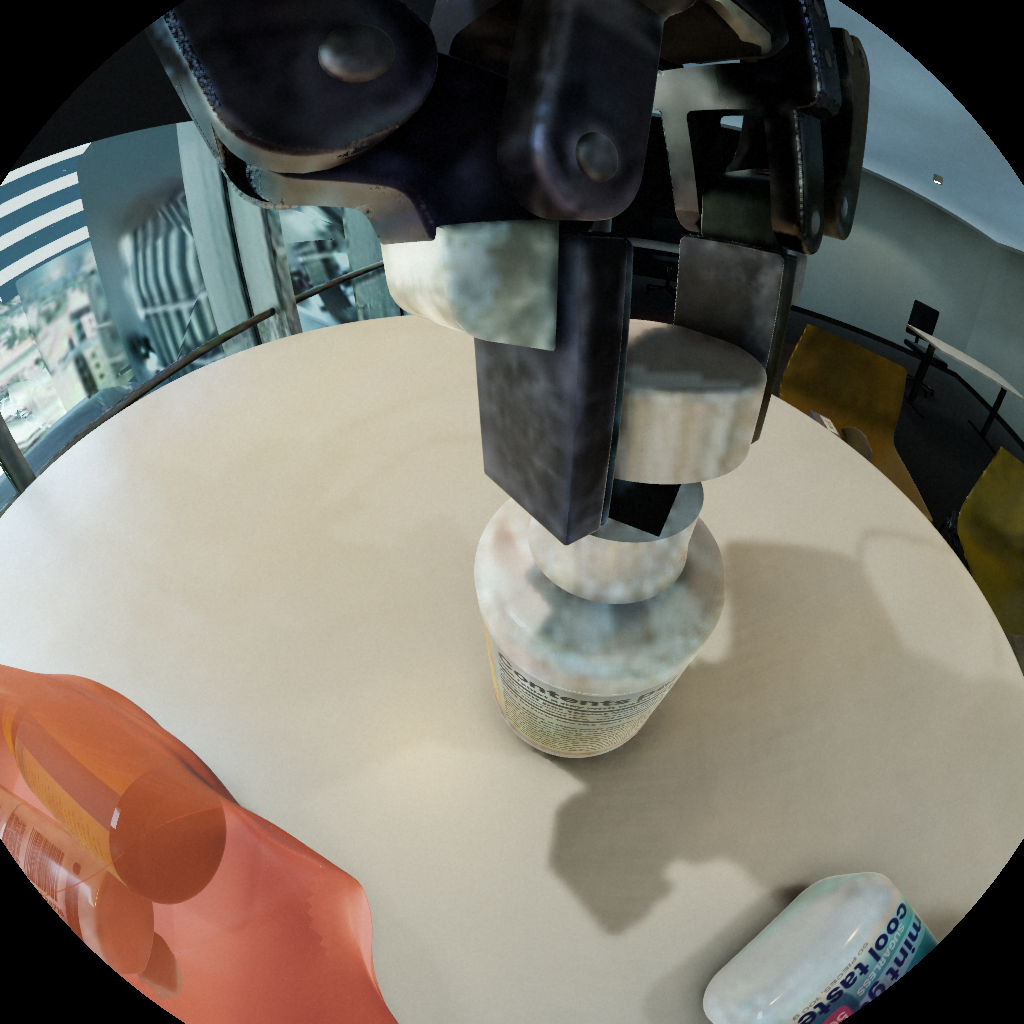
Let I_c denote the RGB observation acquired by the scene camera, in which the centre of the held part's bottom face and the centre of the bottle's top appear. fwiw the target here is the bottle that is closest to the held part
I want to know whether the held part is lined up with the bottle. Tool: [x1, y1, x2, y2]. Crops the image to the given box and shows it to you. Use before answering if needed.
[410, 230, 780, 600]
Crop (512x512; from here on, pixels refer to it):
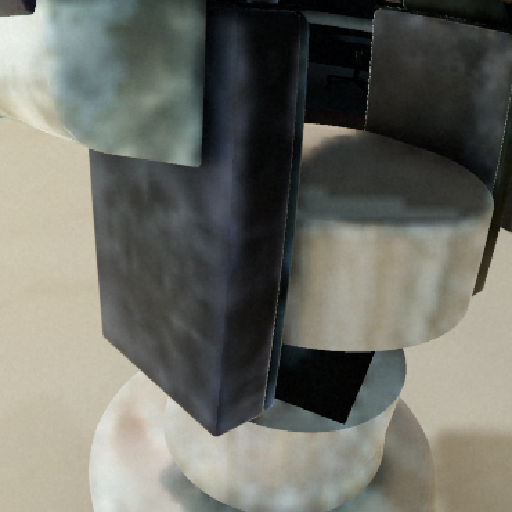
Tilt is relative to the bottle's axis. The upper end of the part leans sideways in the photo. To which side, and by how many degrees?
Left, 2°
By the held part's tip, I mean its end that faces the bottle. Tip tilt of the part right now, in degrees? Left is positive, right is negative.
-2°
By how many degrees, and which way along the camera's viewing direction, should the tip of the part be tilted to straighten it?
4° away from the camera
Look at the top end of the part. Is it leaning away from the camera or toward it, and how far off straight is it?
Away from the camera, 4 degrees
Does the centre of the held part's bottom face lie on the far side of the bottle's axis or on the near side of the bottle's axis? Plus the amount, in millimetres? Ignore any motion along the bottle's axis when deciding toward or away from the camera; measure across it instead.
far side, 4.2 mm
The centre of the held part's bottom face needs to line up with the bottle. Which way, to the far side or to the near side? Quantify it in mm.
near side, 4.2 mm
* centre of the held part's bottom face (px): (315, 259)
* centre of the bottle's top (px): (290, 342)
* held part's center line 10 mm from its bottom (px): (323, 182)
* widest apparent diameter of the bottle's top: 239 px
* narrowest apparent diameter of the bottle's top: 152 px
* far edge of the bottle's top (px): (302, 279)
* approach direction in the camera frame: [0.03, 0.72, 0.69]
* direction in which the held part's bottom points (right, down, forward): [0.05, 0.77, 0.63]
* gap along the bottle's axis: 10.2 mm
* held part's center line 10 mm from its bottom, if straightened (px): (326, 185)
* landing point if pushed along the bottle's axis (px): (303, 325)
